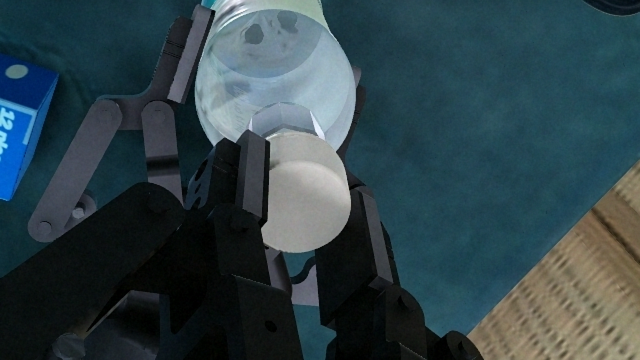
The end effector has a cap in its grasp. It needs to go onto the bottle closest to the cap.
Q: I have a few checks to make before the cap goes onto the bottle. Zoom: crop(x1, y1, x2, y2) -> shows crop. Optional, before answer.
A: crop(230, 120, 370, 260)
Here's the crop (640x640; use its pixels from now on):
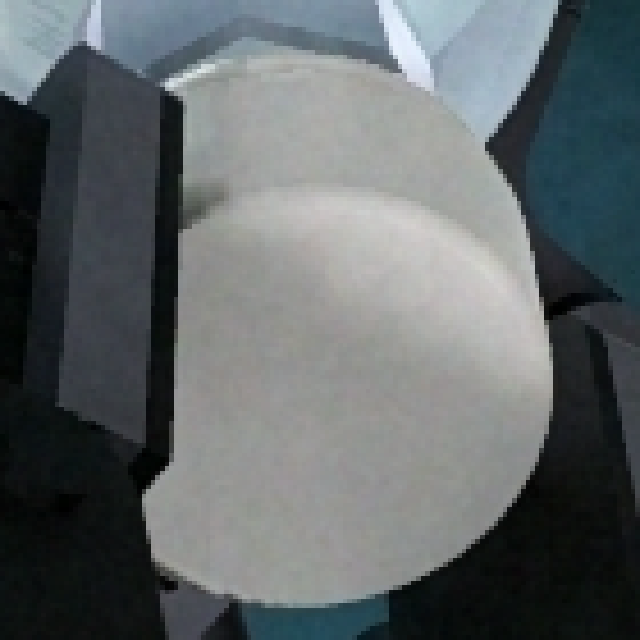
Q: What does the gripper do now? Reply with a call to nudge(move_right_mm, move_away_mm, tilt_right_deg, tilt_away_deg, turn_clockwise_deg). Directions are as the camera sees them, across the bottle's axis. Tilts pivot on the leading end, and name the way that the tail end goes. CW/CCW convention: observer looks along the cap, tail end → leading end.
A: nudge(-0.5, -3.2, 1, 1, 0)
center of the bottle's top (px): (265, 192)
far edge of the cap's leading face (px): (320, 443)
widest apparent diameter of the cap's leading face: 461 px
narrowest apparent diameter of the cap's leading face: 396 px
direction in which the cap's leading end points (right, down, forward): [-0.11, -0.50, 0.86]
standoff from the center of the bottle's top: 3.0 mm
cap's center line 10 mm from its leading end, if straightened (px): (300, 337)
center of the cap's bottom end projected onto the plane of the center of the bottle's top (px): (280, 232)
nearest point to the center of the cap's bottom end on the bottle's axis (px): (269, 215)
